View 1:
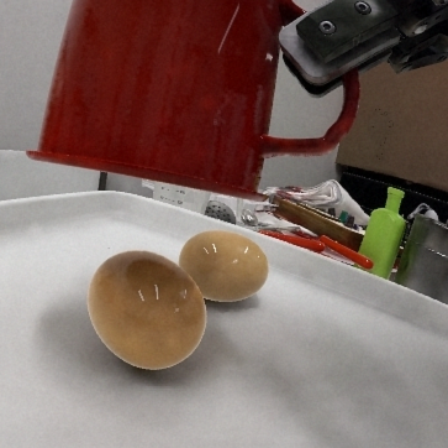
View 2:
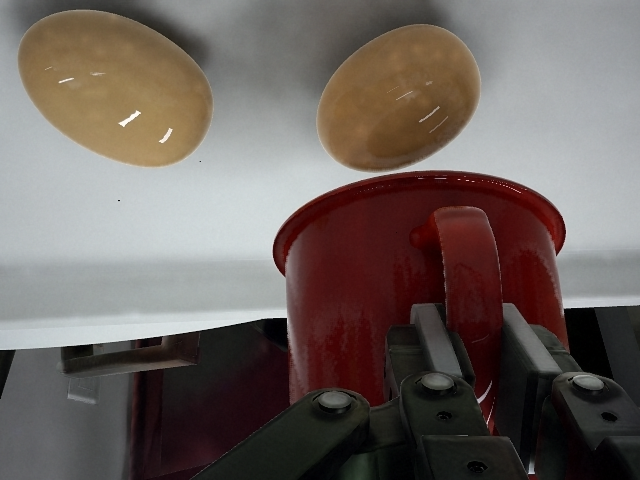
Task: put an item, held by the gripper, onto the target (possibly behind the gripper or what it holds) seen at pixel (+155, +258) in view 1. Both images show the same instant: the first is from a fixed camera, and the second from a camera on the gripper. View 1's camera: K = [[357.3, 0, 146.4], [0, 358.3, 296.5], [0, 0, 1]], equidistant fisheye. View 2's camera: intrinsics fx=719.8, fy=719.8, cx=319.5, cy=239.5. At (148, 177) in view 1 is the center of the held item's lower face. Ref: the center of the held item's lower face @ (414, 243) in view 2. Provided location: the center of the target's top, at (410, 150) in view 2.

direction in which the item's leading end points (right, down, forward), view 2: [-0.02, -0.89, 0.46]
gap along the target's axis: 29.9 mm
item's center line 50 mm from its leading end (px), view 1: (171, 54)
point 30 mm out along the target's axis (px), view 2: (423, 228)
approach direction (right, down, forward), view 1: [-0.17, 0.90, 0.40]
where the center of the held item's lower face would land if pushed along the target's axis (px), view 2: (402, 167)
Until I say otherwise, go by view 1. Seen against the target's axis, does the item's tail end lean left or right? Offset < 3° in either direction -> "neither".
neither
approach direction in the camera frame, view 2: [-0.07, -0.87, 0.48]
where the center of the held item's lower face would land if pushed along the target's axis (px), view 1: (135, 250)
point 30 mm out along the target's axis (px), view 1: (170, 182)
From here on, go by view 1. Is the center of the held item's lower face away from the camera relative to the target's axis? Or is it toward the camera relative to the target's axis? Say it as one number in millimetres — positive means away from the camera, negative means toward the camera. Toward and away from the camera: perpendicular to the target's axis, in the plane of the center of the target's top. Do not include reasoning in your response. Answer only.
5.2
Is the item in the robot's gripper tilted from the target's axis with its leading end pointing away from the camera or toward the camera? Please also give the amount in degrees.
toward, 3.2°
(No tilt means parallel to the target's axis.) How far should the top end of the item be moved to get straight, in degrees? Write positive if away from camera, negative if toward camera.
-3.2°
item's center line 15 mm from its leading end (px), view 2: (418, 286)
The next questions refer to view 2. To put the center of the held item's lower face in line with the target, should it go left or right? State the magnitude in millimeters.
right, 3.4 mm
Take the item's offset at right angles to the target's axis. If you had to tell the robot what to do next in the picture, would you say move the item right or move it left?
I'd say move it right.
